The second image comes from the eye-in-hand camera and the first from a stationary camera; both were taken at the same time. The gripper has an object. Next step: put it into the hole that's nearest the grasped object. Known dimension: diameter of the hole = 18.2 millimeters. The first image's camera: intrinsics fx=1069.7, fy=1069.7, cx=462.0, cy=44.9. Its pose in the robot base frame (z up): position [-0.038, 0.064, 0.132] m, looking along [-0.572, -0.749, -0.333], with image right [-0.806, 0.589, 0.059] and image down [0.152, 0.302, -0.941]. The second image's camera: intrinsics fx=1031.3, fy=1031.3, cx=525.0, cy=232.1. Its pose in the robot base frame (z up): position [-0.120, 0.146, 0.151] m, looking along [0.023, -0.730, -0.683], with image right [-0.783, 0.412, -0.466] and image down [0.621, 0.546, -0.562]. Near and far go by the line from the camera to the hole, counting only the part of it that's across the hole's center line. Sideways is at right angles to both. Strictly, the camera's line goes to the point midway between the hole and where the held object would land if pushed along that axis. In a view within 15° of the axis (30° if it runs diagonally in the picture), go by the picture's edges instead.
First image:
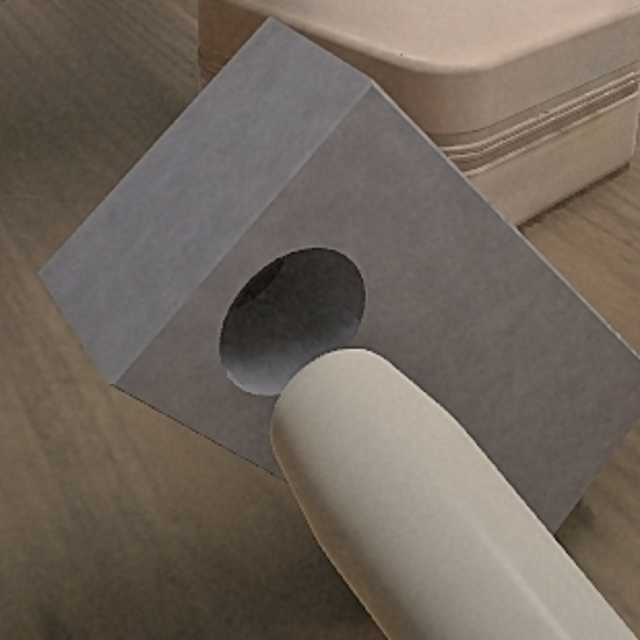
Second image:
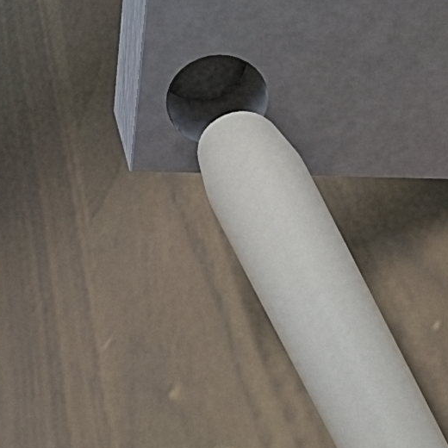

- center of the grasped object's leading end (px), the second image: [234, 139]
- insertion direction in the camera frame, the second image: [-0.41, -0.55, 0.73]
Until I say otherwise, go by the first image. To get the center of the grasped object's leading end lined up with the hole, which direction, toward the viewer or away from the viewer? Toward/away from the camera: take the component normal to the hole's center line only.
toward
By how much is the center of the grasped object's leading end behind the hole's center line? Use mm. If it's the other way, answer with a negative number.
2
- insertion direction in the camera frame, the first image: [-0.59, -0.30, 0.75]
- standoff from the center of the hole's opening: 8 mm
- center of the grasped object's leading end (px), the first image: [320, 393]
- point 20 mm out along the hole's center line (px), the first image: [392, 423]
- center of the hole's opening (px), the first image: [295, 322]
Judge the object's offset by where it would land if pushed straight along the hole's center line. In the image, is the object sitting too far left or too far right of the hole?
Left
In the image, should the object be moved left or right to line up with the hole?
Right
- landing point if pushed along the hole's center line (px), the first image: [285, 353]
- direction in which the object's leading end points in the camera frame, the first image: [-0.58, -0.40, 0.71]
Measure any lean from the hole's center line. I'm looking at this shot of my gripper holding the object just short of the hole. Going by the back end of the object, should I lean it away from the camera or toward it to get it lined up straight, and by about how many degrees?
Toward the camera, 4.9°
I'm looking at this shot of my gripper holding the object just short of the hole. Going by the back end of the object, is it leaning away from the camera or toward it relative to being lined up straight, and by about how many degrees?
Away from the camera, 4.9°
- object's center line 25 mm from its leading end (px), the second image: [276, 221]
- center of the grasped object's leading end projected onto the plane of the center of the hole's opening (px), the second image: [225, 117]
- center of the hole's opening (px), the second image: [218, 100]
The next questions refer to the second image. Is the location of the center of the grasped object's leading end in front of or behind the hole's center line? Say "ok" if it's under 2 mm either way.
behind
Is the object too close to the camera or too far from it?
Too far
